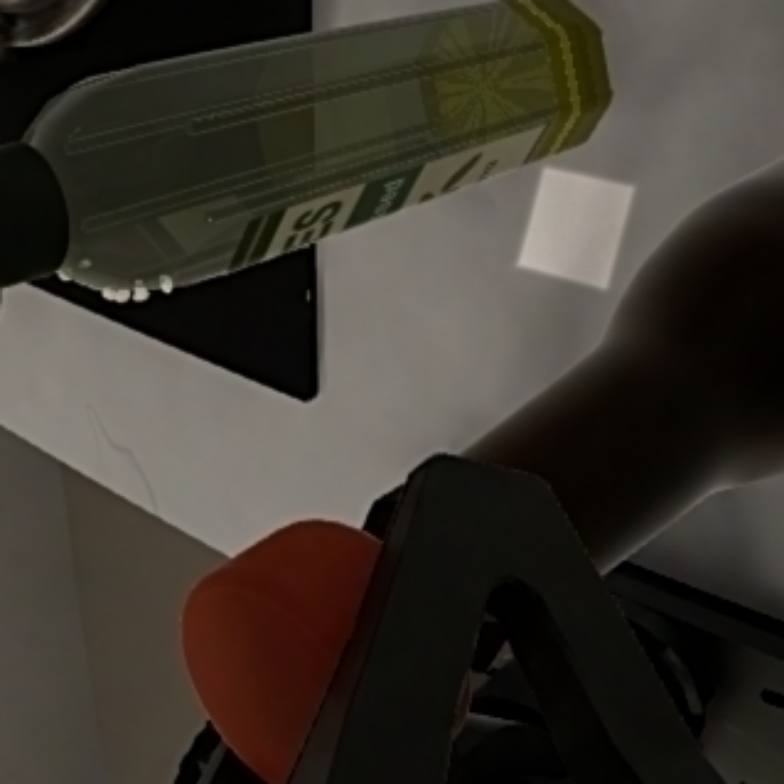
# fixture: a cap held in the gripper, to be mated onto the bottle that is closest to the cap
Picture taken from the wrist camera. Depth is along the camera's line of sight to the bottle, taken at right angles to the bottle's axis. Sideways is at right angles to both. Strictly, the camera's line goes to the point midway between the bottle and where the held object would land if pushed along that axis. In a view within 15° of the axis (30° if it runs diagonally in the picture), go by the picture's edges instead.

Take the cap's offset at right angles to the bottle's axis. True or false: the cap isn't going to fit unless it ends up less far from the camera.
False
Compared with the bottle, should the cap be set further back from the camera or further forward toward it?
Further back
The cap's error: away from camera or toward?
Toward the camera.
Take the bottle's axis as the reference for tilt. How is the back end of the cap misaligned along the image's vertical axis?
Tilted down
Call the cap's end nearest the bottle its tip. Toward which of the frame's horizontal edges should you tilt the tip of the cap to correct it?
Toward the bottom edge
